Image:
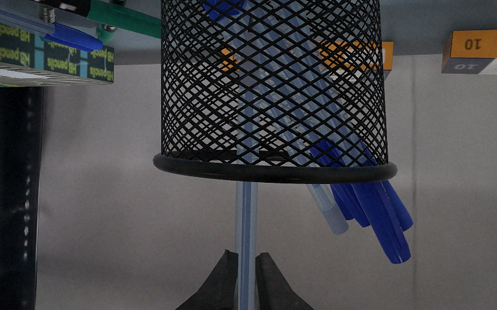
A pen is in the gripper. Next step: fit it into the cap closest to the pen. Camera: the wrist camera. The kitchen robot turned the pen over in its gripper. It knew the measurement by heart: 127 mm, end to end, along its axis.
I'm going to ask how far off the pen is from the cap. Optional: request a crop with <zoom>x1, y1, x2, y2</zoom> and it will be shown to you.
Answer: <zoom>200, 0, 310, 110</zoom>
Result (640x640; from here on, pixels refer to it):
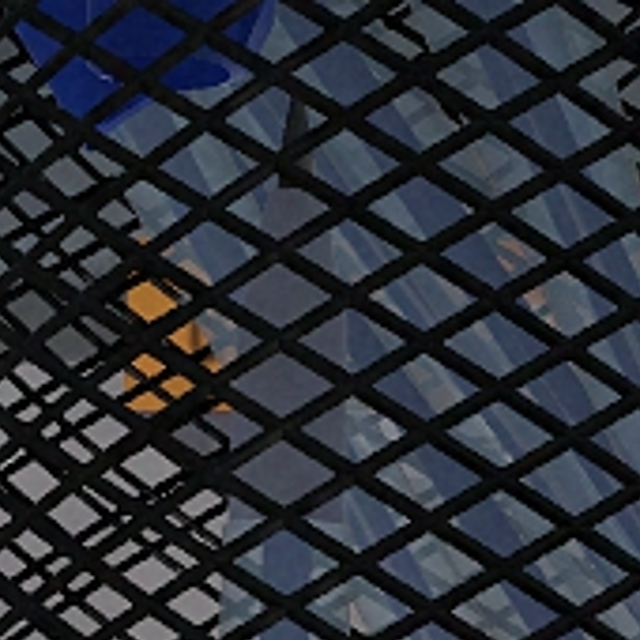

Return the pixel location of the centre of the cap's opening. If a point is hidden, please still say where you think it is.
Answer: [166, 71]

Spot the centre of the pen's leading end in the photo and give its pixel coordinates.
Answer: [298, 88]

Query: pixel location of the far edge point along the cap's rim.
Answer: [167, 89]

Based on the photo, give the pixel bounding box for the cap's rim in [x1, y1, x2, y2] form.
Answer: [101, 53, 230, 89]

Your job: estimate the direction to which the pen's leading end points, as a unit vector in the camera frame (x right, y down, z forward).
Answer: [0.03, -1.00, -0.06]

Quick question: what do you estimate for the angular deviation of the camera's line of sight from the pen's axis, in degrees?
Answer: 75 degrees

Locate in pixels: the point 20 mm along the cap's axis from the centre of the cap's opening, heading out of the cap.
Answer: [155, 418]

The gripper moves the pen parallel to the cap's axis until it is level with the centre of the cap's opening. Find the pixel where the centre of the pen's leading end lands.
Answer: [298, 67]

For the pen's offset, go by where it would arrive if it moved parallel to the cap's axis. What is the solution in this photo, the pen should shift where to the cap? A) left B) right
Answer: A

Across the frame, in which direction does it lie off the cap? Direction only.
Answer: right

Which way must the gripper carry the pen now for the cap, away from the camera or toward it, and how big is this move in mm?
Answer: Away from the camera, 2.2 mm.

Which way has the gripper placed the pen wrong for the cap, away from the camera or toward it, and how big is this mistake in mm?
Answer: Toward the camera, 2.2 mm.

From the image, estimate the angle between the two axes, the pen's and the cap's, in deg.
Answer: 1 degree
